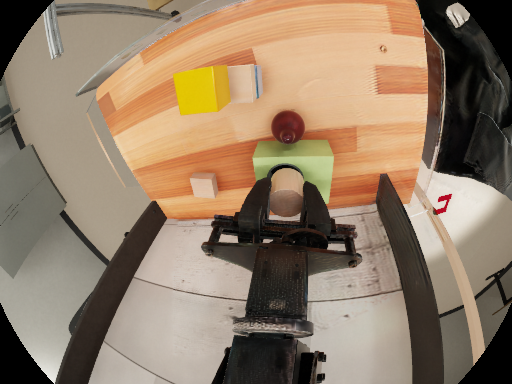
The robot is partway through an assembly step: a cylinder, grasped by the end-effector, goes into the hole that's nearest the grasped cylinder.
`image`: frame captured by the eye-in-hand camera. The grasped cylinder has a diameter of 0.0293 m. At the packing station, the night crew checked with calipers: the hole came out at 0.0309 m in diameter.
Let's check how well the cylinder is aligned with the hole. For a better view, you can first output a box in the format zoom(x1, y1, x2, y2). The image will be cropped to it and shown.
zoom(230, 120, 330, 220)
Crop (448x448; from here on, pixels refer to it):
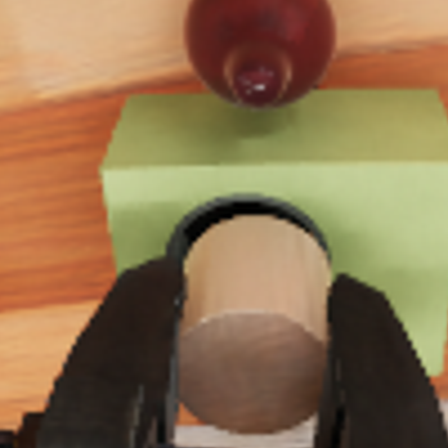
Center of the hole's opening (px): (247, 266)
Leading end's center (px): (256, 277)
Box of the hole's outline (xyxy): [174, 201, 322, 324]
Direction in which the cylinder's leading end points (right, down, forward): [0.16, -0.62, 0.77]
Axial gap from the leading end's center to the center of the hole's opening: 6 mm
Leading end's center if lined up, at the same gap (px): (246, 284)
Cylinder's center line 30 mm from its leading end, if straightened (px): (250, 377)
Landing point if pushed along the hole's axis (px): (257, 258)

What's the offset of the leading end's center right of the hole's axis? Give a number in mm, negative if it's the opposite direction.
2

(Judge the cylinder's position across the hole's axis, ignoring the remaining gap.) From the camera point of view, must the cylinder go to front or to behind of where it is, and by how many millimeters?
To behind, 2 mm
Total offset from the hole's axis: 3 mm
